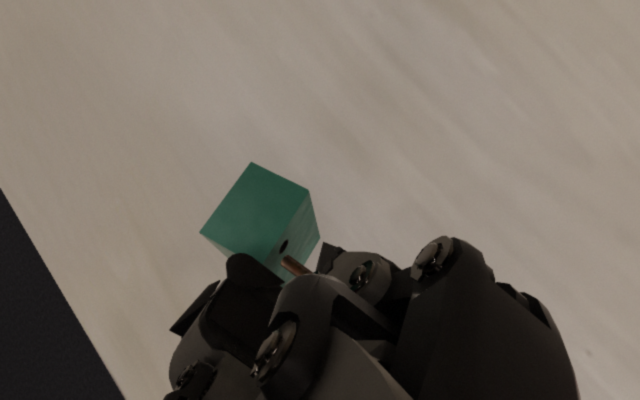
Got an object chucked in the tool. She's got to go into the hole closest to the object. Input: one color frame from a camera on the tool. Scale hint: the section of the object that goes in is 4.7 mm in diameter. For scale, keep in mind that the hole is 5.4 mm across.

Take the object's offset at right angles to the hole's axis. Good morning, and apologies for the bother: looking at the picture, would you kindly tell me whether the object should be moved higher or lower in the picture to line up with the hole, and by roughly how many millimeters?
Higher, by 4.1 mm

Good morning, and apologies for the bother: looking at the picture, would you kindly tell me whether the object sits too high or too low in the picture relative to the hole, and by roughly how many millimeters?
Too low, by 4.1 mm

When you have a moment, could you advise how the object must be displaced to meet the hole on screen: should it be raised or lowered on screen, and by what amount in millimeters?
Raised, 4.1 mm

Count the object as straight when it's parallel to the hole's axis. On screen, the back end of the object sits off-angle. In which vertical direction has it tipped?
Down
